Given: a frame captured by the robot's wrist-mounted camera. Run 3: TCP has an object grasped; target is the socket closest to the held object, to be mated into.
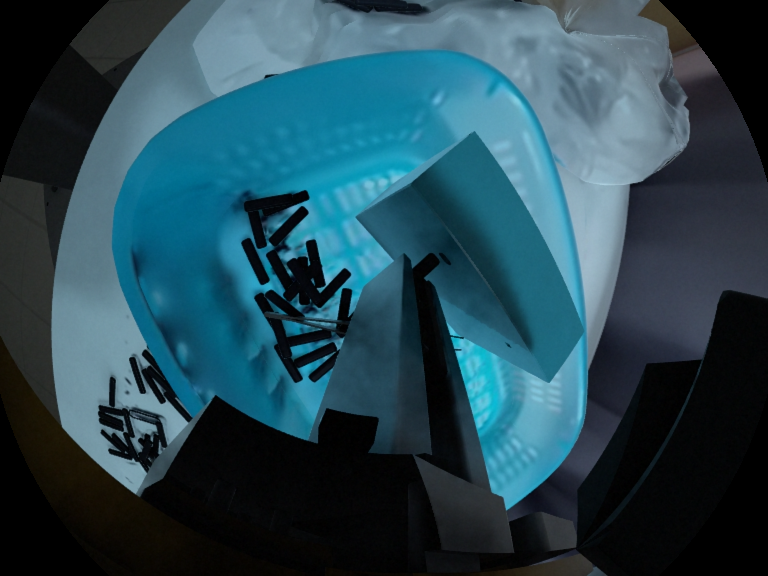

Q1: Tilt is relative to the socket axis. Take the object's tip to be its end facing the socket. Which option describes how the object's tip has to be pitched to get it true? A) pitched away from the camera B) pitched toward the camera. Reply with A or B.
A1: A

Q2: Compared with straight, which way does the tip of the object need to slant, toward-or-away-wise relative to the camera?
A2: Away from the camera
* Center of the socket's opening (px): [445, 258]
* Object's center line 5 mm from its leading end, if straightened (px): [427, 266]
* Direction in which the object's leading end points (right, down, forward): [0.73, -0.67, -0.15]
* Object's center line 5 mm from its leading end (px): [426, 266]
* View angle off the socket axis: 70 deg

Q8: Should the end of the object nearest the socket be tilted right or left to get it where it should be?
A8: left

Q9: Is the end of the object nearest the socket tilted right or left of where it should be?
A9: right
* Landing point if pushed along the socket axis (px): [439, 253]
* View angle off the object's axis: 86 deg
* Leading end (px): [436, 256]
